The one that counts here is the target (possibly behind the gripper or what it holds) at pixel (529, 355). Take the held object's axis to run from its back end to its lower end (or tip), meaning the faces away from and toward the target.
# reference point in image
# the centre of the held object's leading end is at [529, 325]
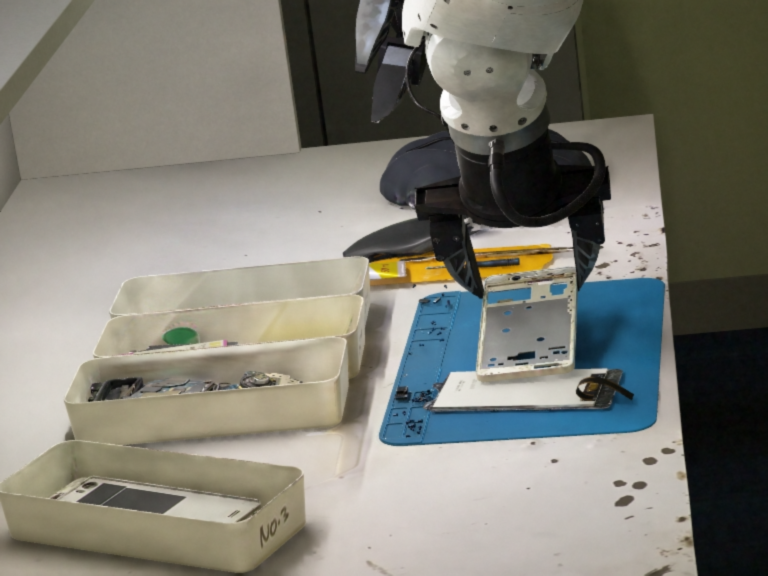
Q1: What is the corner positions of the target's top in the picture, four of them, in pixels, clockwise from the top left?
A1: [421, 293], [665, 276], [657, 429], [374, 446]
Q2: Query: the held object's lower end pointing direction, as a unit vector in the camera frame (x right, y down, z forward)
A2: [0.18, 0.85, 0.49]
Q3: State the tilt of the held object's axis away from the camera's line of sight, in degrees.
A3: 59°
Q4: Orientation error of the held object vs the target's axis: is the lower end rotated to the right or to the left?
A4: right
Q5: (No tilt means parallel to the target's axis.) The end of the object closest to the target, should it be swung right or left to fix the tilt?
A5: It should be swung left.
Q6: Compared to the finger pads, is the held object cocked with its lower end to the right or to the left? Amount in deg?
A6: Can't tell exactly from this view: somewhere between 11° left and 22° right. I'd look again from closer, or from another side.
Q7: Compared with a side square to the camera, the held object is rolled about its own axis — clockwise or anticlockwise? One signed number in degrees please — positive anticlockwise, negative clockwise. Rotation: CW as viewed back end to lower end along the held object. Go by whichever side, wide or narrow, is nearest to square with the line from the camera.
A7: -7
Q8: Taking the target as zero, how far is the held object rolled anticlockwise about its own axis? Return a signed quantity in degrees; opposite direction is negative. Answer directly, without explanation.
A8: 1
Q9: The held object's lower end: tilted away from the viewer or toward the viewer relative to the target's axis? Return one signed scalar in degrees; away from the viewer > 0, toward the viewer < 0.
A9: 10
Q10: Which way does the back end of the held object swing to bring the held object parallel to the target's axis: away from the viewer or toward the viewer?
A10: away
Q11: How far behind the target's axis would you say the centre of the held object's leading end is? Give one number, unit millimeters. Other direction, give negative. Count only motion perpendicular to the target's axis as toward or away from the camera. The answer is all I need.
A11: 10.3
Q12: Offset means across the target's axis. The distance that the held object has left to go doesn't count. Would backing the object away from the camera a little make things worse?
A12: Yes
